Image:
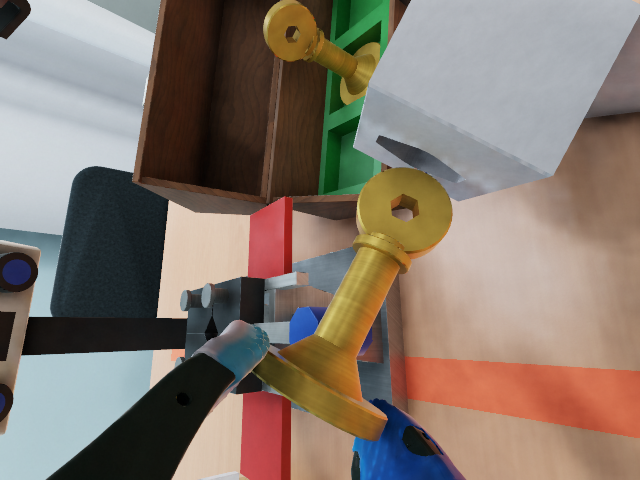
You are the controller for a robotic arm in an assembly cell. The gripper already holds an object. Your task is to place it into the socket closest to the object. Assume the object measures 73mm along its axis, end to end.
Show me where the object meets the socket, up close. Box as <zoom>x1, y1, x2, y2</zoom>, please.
<zoom>220, 0, 610, 390</zoom>
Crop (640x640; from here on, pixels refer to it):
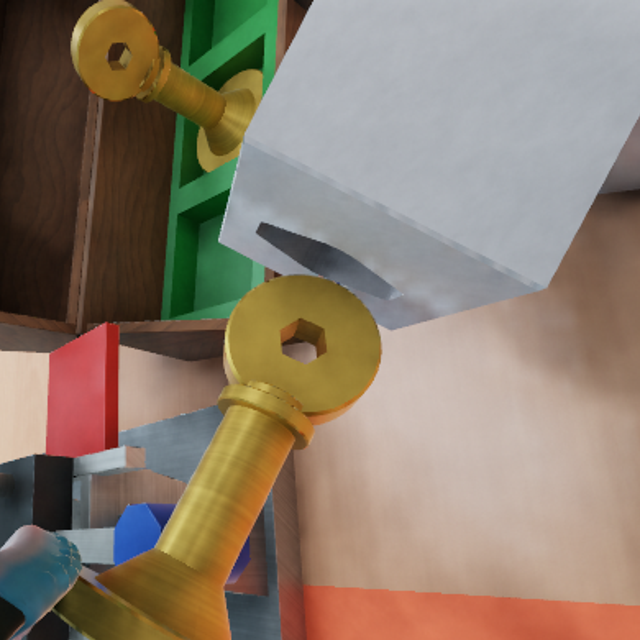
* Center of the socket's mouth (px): x=326, y=262
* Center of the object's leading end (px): x=329, y=290
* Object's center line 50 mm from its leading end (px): x=210, y=522
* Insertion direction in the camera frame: [0.46, -0.89, -0.03]
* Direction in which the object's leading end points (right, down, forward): [0.48, -0.84, 0.26]
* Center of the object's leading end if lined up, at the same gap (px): x=315, y=283
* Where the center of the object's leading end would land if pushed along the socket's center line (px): x=340, y=270
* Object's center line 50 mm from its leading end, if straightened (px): x=209, y=518
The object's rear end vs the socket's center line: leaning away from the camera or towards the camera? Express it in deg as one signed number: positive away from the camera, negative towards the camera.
-17
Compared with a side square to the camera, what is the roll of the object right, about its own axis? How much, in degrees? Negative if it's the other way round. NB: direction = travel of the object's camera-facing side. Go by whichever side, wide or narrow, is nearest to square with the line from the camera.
-1
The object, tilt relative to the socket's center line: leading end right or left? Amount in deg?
0°
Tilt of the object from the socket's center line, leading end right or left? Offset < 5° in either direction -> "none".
none
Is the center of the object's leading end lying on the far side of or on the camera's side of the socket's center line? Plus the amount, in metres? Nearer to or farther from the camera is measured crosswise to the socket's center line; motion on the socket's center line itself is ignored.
Far side, 0.0006 m
